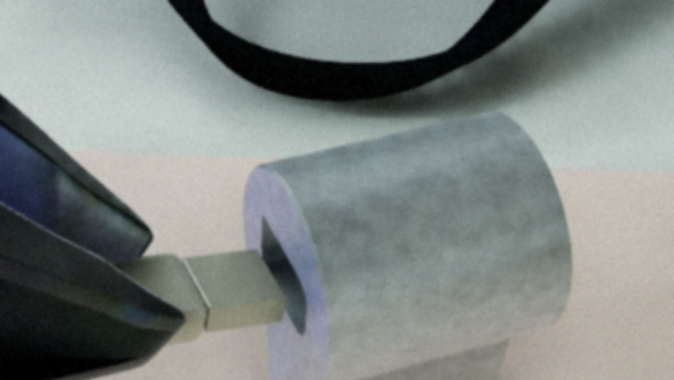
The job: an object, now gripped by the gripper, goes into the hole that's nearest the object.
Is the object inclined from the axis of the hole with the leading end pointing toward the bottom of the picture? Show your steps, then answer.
Leading end at [270, 284]
10 mm back along its center line: [205, 293]
If it were straight, that would be at [205, 300]
The difference has a component of 7.1 px toward the top of the picture
At about 7.04 px/mm, that's 7.1 / 7.04 = 1.0 mm
Its tail end leans asin(1.0 / 10) = 6° that way, so its leading end points toward the bottom of the picture
So: Yes
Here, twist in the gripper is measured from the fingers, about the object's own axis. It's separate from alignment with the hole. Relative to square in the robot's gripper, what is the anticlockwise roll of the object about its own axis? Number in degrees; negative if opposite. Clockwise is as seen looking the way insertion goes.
6
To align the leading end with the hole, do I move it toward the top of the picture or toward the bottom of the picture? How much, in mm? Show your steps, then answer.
Leading end at [270, 284], hole at [283, 277]
Gap along the axis ≈ 2.3 mm
Pushed straight in, it lands at [285, 280]
Its miss has a component of 3.0 px toward the bottom of the picture
Scale that way ≈ 6.92 px/mm
Offset = 3.0 / 6.92 = 0.4 mm
So: Up, 0.4 mm
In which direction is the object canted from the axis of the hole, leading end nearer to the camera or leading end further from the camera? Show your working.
If it were straight, the object would be seen about 74° from end-on
It's seen about 68° from end-on
Its tail end leans 74 - 68 = 6° nearer to the camera, so its leading end points further from the camera
So: Further
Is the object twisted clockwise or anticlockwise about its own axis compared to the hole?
Anticlockwise
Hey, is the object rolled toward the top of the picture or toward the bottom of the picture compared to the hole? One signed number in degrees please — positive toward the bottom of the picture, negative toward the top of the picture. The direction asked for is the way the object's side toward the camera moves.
-4
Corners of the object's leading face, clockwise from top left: [257, 246], [288, 297], [283, 322], [252, 271]
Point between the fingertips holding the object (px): [138, 299]
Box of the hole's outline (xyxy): [261, 215, 306, 336]
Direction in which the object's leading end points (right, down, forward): [0.94, -0.10, 0.33]
